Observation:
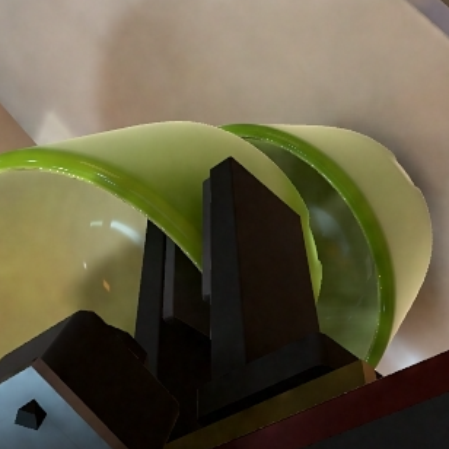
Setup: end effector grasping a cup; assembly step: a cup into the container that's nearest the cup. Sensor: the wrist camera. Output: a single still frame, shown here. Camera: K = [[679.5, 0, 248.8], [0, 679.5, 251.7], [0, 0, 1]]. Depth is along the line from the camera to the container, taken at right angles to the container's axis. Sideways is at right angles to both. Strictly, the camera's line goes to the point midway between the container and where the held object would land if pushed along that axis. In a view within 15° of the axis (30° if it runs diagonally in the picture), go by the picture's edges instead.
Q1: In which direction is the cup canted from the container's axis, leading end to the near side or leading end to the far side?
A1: Far side
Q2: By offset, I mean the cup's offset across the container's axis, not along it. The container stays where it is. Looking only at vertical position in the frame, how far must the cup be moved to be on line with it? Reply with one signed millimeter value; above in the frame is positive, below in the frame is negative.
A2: -17.6 mm
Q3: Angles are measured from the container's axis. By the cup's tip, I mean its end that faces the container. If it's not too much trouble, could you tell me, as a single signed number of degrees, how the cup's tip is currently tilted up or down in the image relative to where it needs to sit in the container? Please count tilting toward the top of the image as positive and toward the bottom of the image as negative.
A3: +10°
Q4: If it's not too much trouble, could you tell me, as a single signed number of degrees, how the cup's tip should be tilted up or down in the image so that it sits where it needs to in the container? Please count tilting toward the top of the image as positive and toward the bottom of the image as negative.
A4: -10°
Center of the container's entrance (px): (246, 278)
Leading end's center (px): (200, 246)
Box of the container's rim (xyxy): [141, 139, 376, 406]
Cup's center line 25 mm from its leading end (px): (163, 278)
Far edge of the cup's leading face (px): (121, 291)
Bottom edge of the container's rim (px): (310, 404)
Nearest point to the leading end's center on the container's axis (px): (225, 290)
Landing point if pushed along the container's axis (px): (222, 236)
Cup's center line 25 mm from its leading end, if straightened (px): (153, 268)
